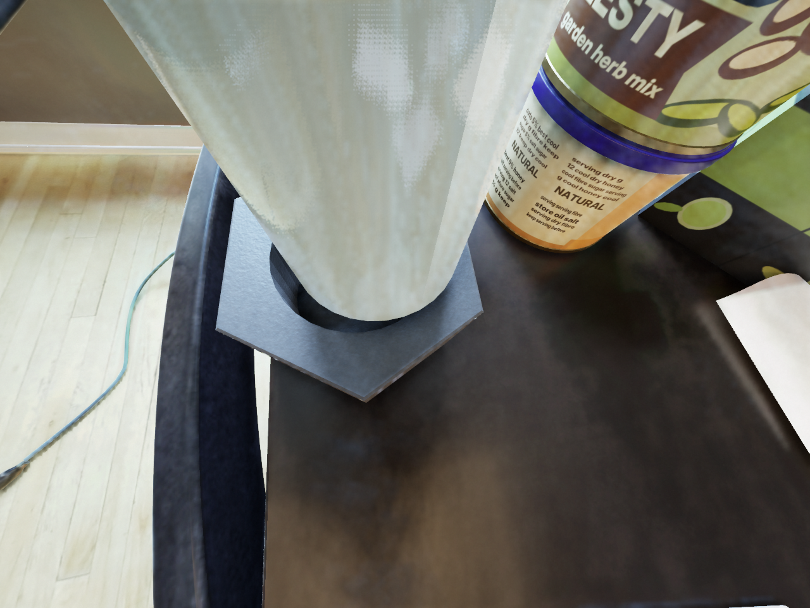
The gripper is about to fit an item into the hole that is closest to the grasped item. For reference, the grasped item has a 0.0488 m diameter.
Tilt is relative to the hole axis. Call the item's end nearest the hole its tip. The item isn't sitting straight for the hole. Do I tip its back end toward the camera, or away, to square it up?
Toward
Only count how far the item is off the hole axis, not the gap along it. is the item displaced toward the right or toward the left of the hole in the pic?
toward the right
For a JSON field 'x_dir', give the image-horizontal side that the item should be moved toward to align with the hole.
left
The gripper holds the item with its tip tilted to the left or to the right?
The tip is tilted to the right.
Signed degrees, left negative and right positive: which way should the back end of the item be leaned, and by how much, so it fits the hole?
+4.7°
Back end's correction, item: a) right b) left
a
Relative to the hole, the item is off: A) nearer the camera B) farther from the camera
B
